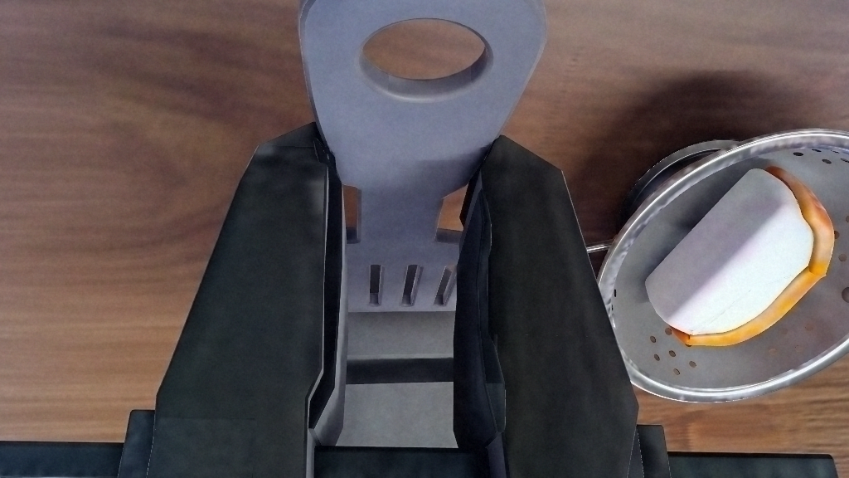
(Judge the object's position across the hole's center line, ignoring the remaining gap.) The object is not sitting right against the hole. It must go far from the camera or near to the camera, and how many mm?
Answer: Near to the camera, by 14 mm.

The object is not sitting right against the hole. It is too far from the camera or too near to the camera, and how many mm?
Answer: Too far from the camera, by 14 mm.

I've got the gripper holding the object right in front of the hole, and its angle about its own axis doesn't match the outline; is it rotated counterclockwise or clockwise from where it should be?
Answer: It's rotated 2° clockwise from where it should be.

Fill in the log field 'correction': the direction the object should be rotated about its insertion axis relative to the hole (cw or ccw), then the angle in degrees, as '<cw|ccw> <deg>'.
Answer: ccw 2

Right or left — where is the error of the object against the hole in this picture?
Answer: Right

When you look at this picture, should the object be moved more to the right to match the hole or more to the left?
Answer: left

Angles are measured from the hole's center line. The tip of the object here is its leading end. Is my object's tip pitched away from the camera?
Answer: Yes.

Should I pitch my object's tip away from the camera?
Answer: No.

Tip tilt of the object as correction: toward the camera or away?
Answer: As correction, the tip should be tilted 2° toward the camera.
